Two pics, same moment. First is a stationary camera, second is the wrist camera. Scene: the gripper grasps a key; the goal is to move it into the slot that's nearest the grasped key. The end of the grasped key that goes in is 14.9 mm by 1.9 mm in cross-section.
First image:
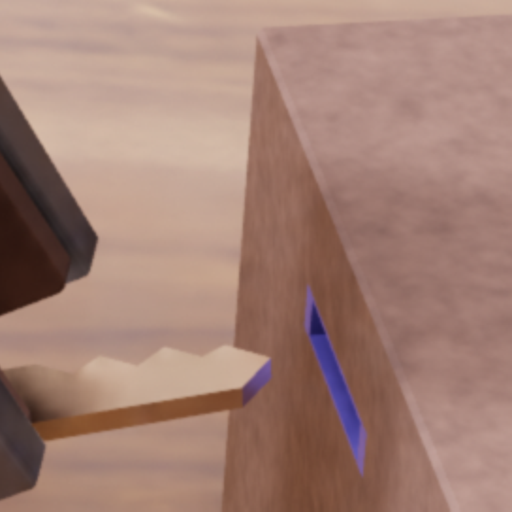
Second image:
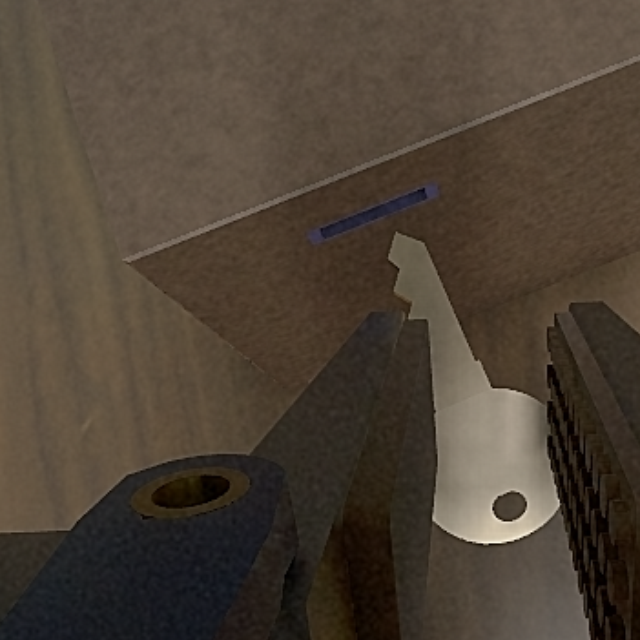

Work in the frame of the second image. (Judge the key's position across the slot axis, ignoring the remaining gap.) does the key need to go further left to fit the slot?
yes
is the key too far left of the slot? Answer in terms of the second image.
no
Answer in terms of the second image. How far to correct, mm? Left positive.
2.2 mm
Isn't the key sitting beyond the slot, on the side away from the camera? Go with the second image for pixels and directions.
No
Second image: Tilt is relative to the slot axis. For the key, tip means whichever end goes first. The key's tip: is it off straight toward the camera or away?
Toward, by 5.6°.
